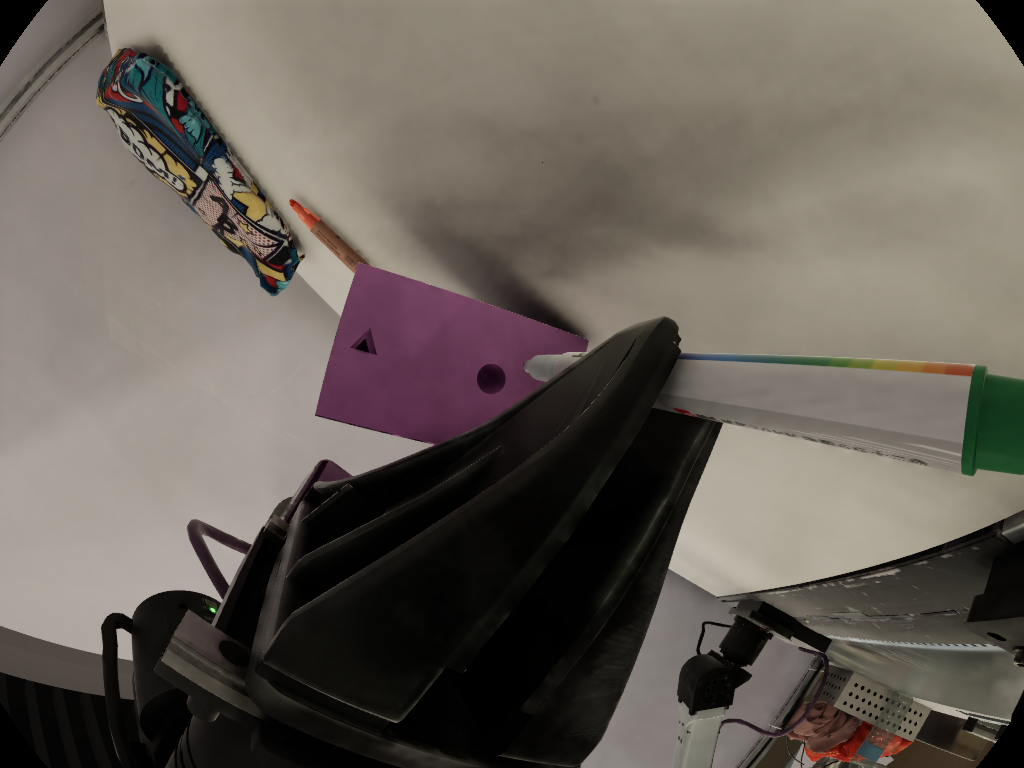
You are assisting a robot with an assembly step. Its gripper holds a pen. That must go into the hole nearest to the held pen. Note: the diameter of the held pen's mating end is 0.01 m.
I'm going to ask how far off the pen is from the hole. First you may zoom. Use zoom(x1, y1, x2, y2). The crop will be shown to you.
zoom(450, 290, 620, 460)
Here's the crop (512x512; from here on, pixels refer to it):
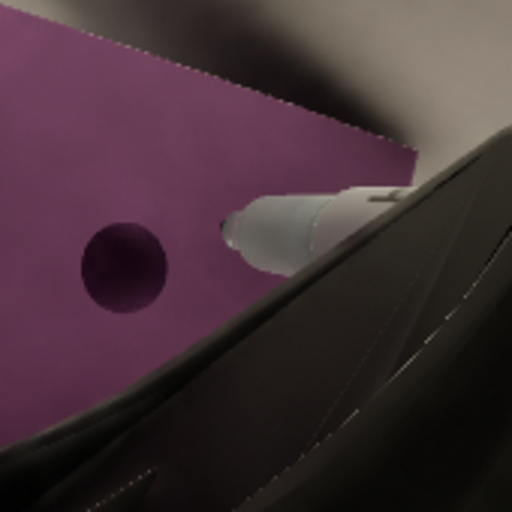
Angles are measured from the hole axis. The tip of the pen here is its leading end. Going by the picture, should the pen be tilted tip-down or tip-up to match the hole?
tip-down
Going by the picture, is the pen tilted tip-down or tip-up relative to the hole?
tip-up
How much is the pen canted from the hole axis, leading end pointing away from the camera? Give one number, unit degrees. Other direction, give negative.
4
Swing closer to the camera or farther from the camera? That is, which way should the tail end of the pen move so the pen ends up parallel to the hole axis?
farther
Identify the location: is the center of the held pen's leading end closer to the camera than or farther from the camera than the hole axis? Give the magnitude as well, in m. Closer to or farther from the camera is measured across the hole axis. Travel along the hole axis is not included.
0.0099 m farther
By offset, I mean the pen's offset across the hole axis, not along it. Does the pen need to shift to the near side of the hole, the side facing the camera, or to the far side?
near
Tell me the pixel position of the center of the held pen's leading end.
[228, 229]
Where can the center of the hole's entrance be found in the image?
[124, 268]
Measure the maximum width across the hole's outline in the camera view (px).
92
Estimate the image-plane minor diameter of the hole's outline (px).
85
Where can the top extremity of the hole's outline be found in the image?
[123, 221]
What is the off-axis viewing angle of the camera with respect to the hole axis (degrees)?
20
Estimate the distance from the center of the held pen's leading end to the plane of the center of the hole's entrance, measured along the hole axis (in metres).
0.0072
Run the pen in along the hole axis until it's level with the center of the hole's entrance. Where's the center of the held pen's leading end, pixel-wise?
[203, 230]
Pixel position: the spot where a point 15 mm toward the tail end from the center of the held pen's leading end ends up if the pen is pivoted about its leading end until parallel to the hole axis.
[288, 225]
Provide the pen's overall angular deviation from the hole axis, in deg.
5
